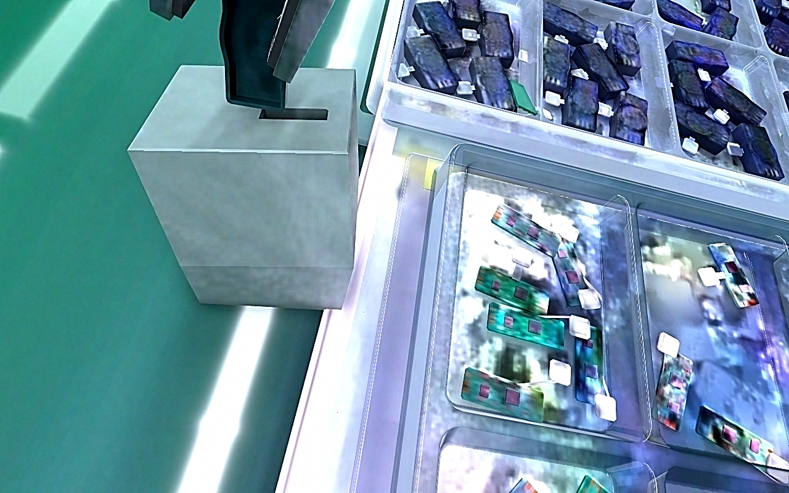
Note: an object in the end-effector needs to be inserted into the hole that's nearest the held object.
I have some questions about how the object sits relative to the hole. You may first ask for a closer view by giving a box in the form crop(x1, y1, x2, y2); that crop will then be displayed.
crop(150, 0, 370, 220)
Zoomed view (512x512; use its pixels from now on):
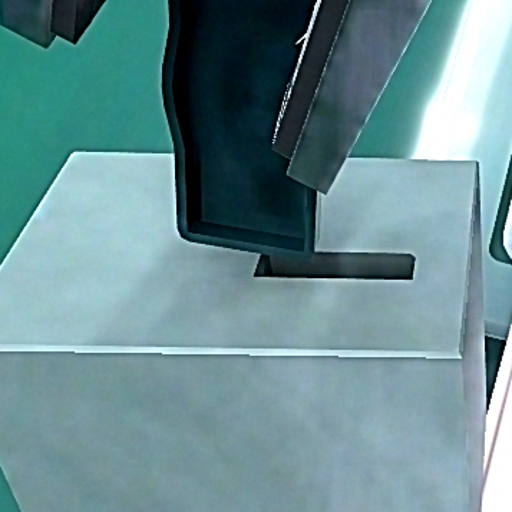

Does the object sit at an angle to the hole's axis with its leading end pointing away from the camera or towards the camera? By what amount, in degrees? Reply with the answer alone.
towards, 4.3°

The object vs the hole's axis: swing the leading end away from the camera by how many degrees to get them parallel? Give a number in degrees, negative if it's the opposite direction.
4.3

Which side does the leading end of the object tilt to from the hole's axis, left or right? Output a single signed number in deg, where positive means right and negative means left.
-10.5

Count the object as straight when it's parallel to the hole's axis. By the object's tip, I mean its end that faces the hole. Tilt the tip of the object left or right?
Right

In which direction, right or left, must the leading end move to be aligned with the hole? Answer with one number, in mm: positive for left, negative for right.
-9.3

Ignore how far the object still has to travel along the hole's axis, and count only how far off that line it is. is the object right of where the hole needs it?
no

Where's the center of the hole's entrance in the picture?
(336, 265)

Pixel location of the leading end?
(250, 243)

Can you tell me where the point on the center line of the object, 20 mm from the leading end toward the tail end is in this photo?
(251, 60)

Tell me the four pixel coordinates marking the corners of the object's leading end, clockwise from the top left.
(187, 223), (320, 246), (313, 262), (177, 239)

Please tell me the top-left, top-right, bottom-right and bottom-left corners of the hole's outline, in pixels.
(262, 250), (416, 253), (412, 279), (253, 277)

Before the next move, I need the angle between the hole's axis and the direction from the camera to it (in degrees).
59.3°

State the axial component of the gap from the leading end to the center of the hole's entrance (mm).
3.8 mm

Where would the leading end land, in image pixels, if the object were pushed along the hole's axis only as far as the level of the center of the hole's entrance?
(256, 272)
